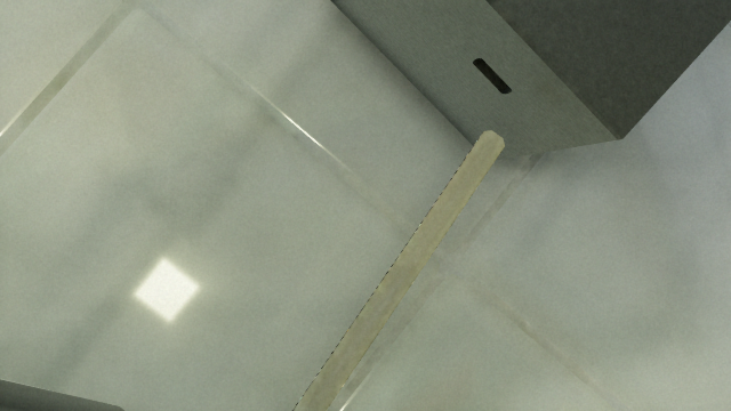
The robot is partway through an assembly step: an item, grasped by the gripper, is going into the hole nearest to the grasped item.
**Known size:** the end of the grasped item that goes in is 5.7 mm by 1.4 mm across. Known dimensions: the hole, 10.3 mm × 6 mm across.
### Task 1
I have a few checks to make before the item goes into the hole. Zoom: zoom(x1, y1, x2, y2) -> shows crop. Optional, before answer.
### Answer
zoom(380, 0, 620, 240)
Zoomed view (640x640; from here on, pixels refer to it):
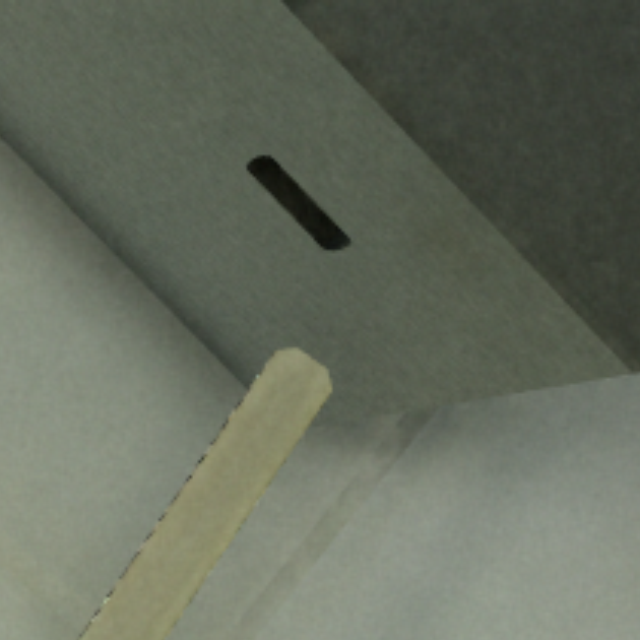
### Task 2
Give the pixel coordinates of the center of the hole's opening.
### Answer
(298, 204)
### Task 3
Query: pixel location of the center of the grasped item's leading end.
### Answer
(310, 360)
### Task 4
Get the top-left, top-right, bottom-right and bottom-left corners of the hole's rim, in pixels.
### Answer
(243, 165), (266, 151), (354, 243), (328, 254)
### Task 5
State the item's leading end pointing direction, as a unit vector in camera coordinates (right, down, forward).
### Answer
[0.57, -0.81, 0.14]
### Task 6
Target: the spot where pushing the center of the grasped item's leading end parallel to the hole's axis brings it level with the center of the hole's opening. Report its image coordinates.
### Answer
(385, 280)
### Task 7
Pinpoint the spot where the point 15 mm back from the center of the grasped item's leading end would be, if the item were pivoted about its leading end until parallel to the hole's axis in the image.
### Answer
(184, 494)
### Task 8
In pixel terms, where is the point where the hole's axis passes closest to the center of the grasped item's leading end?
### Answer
(222, 283)
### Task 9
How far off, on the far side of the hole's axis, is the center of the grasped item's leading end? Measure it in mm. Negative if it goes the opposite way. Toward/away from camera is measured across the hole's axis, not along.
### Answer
-0.9
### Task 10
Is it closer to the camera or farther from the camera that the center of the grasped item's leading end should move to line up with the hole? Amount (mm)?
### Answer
0.9 mm farther
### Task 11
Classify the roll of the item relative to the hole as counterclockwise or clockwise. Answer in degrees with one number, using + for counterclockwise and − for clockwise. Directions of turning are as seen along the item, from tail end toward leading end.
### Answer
8
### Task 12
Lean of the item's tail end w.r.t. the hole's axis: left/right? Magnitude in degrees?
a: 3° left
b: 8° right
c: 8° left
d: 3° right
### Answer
b
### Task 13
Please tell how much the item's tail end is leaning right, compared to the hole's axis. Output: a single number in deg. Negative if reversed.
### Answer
8
